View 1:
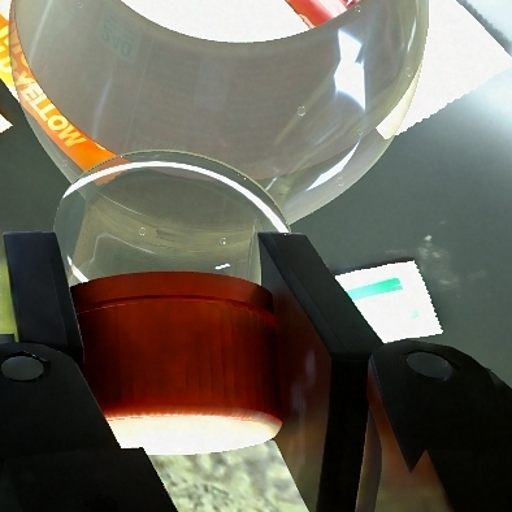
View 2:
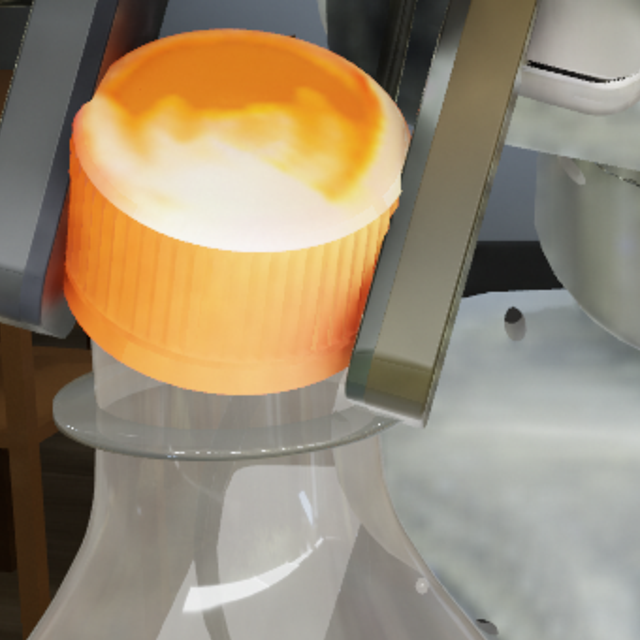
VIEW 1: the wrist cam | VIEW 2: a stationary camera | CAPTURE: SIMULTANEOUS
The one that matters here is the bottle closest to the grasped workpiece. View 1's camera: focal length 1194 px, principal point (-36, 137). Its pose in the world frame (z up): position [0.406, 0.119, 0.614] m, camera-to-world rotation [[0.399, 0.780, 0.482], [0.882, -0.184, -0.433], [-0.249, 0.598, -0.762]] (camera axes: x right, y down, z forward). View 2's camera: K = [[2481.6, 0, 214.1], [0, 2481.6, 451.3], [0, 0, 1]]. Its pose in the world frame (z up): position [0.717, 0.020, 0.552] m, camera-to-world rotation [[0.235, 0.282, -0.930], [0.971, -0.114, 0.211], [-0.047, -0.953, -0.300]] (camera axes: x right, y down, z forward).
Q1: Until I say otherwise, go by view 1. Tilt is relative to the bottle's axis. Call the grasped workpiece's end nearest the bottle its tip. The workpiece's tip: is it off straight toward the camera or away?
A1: Toward, by 28°.
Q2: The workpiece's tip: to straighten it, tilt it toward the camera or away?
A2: Away, by 28°.
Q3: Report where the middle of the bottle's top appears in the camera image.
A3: (169, 251)
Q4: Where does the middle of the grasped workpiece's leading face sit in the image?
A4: (159, 306)
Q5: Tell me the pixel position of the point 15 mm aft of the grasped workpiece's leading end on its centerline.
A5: (165, 421)
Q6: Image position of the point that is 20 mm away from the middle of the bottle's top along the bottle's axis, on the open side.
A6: (150, 358)
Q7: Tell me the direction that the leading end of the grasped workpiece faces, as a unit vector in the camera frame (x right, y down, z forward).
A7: [0.02, -0.91, 0.42]
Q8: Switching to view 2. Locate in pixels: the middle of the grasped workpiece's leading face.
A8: (228, 275)
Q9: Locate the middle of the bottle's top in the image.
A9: (235, 387)
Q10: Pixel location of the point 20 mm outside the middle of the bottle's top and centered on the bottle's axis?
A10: (225, 167)
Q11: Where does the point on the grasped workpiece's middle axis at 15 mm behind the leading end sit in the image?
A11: (242, 144)
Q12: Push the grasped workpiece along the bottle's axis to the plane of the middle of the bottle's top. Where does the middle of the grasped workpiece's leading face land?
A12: (233, 389)
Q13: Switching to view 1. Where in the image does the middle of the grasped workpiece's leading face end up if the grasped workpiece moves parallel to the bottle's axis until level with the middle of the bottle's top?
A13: (168, 253)
